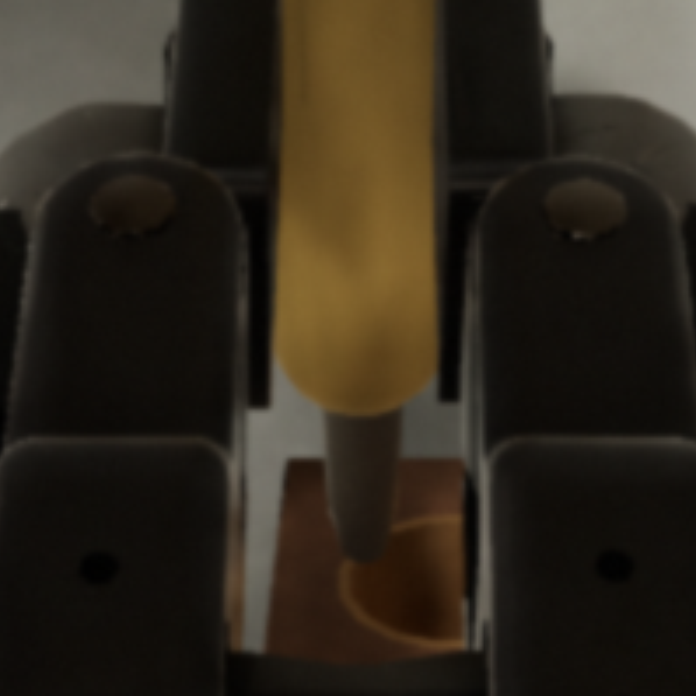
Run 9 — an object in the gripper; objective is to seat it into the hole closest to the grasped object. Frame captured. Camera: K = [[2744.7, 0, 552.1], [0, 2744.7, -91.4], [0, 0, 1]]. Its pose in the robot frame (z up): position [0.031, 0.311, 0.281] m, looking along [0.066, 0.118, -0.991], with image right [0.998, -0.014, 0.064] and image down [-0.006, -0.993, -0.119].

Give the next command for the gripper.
Swing the object's rear end 5 deg farther from the camera, pivoting on its leading end. Move the object 7 mm right and 2 mm closer to the camera. Then push it straight in.

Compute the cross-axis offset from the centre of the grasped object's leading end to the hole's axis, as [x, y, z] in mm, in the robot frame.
[7.3, -1.2, 2.3]

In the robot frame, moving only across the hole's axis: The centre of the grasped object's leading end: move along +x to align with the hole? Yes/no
yes

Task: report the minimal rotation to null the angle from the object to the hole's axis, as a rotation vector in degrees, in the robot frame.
[-5, 0, 0]

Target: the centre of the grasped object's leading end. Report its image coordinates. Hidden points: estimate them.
[364, 551]

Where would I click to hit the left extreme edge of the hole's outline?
[348, 580]

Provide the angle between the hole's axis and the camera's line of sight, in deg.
56 deg

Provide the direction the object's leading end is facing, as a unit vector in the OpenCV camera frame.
[-0.02, 0.90, 0.43]

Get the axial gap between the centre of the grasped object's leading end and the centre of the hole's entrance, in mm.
1 mm

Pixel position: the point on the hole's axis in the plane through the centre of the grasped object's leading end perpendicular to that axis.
[453, 566]

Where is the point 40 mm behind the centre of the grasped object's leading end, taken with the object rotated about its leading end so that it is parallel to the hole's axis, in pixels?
[360, 109]

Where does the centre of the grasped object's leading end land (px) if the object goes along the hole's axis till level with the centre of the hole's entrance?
[364, 563]

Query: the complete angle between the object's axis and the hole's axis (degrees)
5 deg
